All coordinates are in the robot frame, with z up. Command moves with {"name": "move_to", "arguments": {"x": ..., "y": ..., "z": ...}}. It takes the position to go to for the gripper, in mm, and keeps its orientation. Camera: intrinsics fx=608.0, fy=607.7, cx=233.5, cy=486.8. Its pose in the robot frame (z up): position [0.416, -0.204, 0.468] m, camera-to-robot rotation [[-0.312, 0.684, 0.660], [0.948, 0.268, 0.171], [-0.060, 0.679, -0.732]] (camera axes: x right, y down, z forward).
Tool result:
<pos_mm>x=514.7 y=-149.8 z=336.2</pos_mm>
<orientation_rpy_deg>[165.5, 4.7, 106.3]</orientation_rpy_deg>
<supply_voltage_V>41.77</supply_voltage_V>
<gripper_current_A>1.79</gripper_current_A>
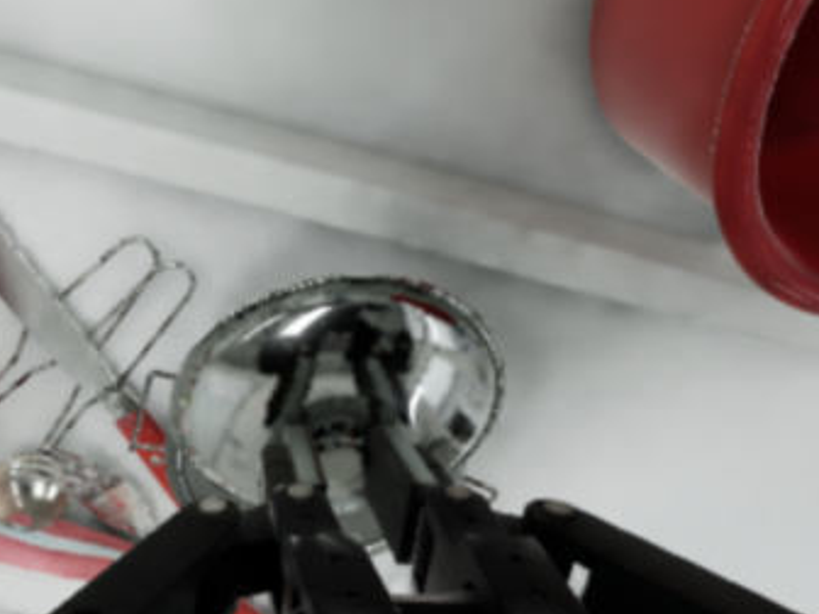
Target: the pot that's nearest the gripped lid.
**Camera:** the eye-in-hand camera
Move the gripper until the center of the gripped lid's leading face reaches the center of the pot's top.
{"name": "move_to", "arguments": {"x": 544.0, "y": -143.5, "z": 328.1}}
